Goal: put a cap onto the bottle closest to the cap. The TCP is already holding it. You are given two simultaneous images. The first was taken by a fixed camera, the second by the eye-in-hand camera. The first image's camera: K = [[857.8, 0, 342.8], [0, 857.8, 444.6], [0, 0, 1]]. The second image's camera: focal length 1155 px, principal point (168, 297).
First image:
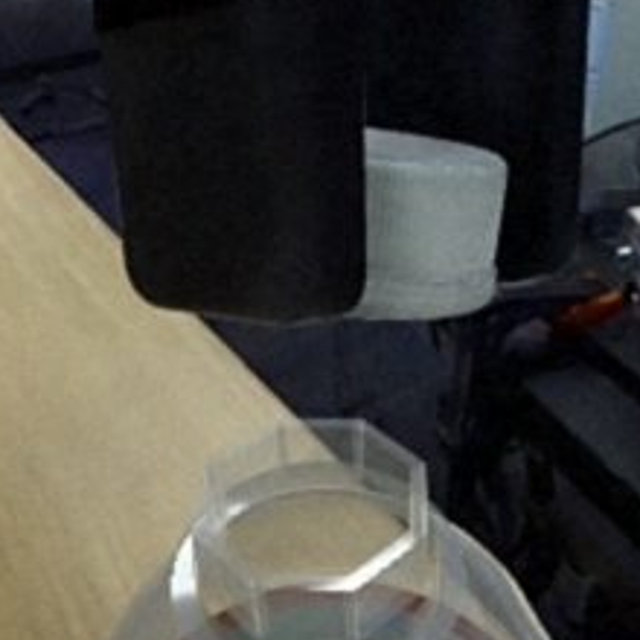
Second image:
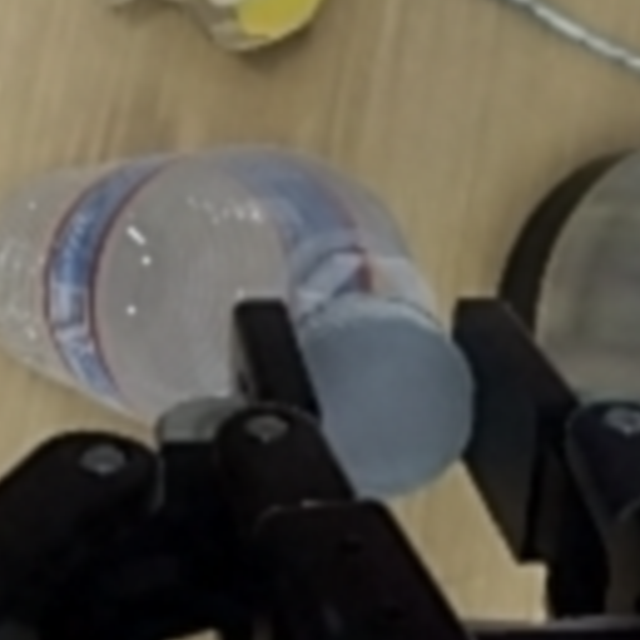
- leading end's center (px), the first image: (339, 274)
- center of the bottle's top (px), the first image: (311, 495)
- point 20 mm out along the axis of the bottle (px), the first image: (297, 324)
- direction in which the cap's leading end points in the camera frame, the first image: [-0.11, 0.90, 0.41]
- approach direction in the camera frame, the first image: [0.03, 0.72, 0.69]
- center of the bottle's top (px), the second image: (379, 322)
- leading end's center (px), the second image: (363, 385)
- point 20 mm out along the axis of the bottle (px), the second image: (449, 334)
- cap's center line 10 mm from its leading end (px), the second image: (376, 405)
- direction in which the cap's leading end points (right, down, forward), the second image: [-0.03, -0.21, 0.98]
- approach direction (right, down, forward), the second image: [-0.36, -0.07, 0.93]
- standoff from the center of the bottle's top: 15.6 mm
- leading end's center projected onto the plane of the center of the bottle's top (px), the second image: (313, 372)
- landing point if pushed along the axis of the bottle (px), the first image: (344, 399)
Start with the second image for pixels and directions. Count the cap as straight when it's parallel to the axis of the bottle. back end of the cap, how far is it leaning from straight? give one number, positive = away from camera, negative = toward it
-17°
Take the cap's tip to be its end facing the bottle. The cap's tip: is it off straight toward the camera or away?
Away, by 17°.
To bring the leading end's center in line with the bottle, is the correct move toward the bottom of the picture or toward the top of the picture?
up
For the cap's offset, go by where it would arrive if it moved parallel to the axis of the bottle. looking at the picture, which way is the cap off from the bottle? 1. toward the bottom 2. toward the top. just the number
1
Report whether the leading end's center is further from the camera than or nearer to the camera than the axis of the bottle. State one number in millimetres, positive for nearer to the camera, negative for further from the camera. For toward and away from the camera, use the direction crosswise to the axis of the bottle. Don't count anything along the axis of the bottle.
10.1
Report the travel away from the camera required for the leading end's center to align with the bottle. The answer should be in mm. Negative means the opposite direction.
10.1
